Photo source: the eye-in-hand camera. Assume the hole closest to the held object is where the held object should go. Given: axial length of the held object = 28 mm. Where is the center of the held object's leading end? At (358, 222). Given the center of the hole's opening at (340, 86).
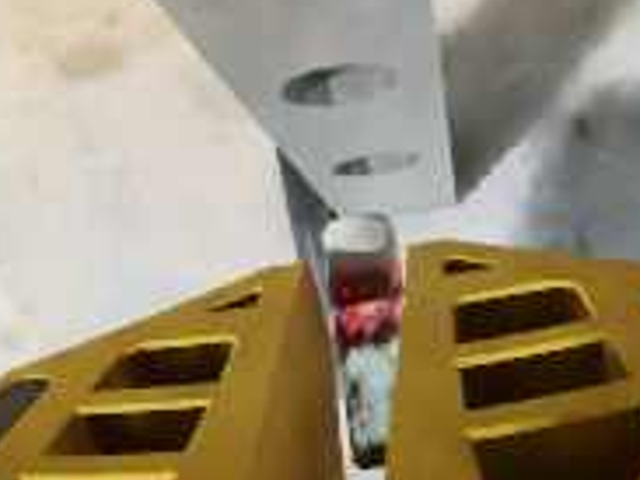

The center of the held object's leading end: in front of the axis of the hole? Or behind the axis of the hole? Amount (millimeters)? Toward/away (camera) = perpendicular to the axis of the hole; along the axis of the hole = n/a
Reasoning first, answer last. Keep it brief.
Leading end at (358, 222), hole at (340, 86)
Gap along the axis ≈ 15.5 mm
Pushed straight in, it lands at (340, 97)
Its miss has a component of 10.3 px away from the viewer
Scale that way ≈ 2.73 px/mm
Offset = 10.3 / 2.73 = 3.8 mm
Final answer: 3.8 mm behind

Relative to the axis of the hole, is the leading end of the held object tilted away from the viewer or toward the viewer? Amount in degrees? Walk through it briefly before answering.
If it were straight, the held object would be seen about 80° from end-on
It's seen about 75° from end-on
Its rear end leans 80 - 75 = 5° toward the viewer, so its leading end points away from the viewer
Final answer: 5 degrees away

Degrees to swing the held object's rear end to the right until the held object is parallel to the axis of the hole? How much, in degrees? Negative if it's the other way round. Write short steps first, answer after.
Leading end at (358, 222)
20 mm back along its center line: (381, 392)
If it were straight, that would be at (383, 392)
The difference has a component of 1.4 px to the left
At about 9.12 px/mm, that's 1.4 / 9.12 = 0.2 mm
Its rear end leans asin(0.2 / 20) = 1° that way, so its leading end points to the right
Final answer: 1
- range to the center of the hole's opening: 10.2 cm
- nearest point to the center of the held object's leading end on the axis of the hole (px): (358, 216)
